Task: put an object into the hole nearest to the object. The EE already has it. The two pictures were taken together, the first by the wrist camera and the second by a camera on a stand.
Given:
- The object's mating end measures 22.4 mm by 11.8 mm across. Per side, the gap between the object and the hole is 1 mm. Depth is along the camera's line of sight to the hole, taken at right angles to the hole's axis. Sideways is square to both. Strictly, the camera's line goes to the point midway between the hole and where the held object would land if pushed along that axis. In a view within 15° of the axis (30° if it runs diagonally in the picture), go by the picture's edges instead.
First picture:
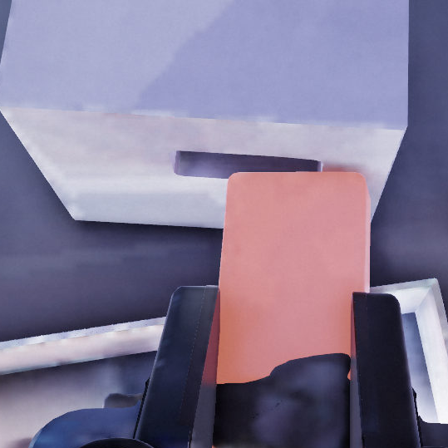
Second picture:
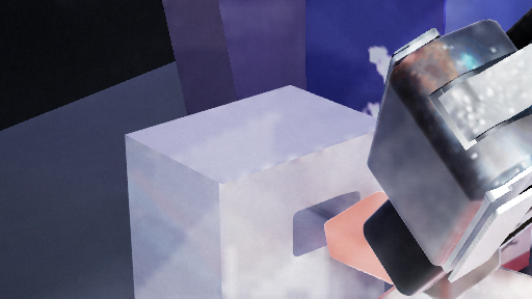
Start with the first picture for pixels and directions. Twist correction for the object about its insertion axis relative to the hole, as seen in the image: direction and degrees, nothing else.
clockwise 10°
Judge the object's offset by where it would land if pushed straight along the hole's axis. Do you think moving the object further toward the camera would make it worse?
No
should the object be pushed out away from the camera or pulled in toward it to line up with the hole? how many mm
pulled in toward the camera, 1.9 mm
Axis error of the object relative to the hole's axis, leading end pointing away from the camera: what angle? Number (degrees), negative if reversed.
4
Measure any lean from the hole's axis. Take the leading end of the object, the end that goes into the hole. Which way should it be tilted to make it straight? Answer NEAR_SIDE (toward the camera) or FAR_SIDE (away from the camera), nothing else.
NEAR_SIDE
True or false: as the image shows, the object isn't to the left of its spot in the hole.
True
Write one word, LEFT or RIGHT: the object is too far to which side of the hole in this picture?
RIGHT
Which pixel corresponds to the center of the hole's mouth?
x=246, y=168
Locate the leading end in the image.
x=300, y=180
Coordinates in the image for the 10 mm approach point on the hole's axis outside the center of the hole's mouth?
x=242, y=228
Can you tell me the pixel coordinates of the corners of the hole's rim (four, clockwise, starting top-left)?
x=167, y=150, x=324, y=159, x=319, y=184, x=174, y=176
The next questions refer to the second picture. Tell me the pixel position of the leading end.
x=353, y=221
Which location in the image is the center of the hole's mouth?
x=327, y=223
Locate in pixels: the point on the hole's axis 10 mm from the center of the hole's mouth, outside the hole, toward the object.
x=353, y=235
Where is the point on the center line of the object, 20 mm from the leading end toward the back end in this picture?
x=407, y=242
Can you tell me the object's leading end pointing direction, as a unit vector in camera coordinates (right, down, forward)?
[-0.64, -0.24, 0.73]
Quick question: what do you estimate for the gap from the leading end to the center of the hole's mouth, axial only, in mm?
1.0
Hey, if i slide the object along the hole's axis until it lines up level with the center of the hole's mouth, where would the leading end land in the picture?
x=350, y=220
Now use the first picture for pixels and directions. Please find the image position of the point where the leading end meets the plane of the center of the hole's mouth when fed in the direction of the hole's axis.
x=300, y=174
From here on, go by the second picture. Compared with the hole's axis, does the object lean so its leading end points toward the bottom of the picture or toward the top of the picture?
Down
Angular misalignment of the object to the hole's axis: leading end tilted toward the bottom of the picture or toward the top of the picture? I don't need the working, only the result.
Down
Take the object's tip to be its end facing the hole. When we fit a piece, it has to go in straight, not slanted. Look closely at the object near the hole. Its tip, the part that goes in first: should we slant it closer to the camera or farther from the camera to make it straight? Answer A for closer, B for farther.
A
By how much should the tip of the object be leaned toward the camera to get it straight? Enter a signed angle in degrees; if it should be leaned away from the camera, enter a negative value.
2°
